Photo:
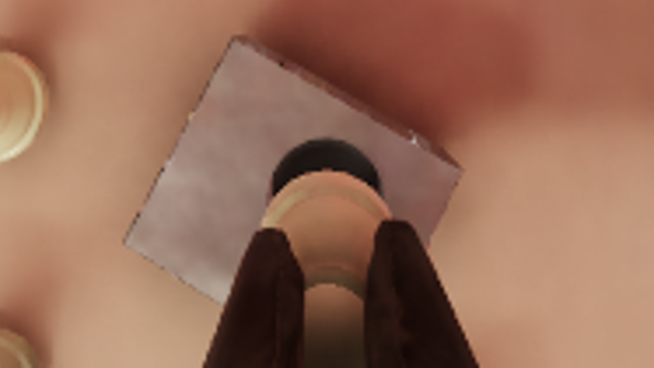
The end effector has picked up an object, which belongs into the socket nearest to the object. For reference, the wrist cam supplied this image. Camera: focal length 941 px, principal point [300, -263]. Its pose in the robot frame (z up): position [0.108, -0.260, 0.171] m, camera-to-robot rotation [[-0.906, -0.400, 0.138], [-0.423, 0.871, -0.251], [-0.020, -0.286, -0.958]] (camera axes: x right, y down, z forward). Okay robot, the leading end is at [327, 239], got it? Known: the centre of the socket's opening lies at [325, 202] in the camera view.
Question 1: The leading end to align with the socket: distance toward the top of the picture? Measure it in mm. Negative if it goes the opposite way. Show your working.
Leading end at [327, 239], socket at [325, 202]
Gap along the axis ≈ 31.1 mm
Pushed straight in, it lands at [326, 190]
Its miss has a component of 12.3 px toward the top of the picture
Scale that way ≈ 7.74 px/mm
Offset = 12.3 / 7.74 = 1.6 mm
Answer: -1.6

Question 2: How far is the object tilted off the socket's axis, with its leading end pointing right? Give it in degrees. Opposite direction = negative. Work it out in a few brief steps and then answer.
Leading end at [327, 239]
20 mm back along its center line: [327, 345]
If it were straight, that would be at [329, 289]
The difference has a component of 2.1 px left
At about 11.12 px/mm, that's 2.1 / 11.12 = 0.2 mm
Its back end leans asin(0.2 / 20) = 1° that way, so its leading end points right
Answer: +1

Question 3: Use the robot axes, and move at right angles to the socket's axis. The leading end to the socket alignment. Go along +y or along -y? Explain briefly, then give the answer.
Move right ≈ -0.1 mm, along [-0.91, -0.42, 0.00]
Move toward the bottom of the picture ≈ 1.6 mm, along [-0.42, 0.91, 0.00]
y: -0.1 × -0.42 + 1.6 × 0.91 = 1.5 mm
Answer: +y

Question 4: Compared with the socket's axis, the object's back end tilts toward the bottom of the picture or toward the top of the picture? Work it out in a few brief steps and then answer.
Leading end at [327, 239]
20 mm back along its center line: [327, 345]
If it were straight, that would be at [329, 289]
The difference has a component of 58.2 px toward the bottom of the picture
At about 12.64 px/mm, that's 58.2 / 12.64 = 4.6 mm
Its back end leans asin(4.6 / 20) = 13° that way, so its leading end points toward the top of the picture
Answer: Down

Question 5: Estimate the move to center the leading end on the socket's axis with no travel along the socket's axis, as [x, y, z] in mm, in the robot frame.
[-0.6, 1.5, 0.0]

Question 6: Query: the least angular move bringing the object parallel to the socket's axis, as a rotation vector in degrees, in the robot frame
[12, 5, 0]

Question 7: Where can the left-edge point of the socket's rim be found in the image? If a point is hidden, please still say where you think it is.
[266, 202]

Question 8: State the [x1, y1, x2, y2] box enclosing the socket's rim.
[266, 138, 384, 268]

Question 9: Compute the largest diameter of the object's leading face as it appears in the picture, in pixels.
140

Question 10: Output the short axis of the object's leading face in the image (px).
135

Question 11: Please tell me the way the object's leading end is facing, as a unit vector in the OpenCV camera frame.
[0.03, 0.06, 1.00]

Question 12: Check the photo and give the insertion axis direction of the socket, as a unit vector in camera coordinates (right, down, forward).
[0.02, 0.29, 0.96]

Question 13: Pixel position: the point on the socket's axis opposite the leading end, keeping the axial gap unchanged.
[327, 255]
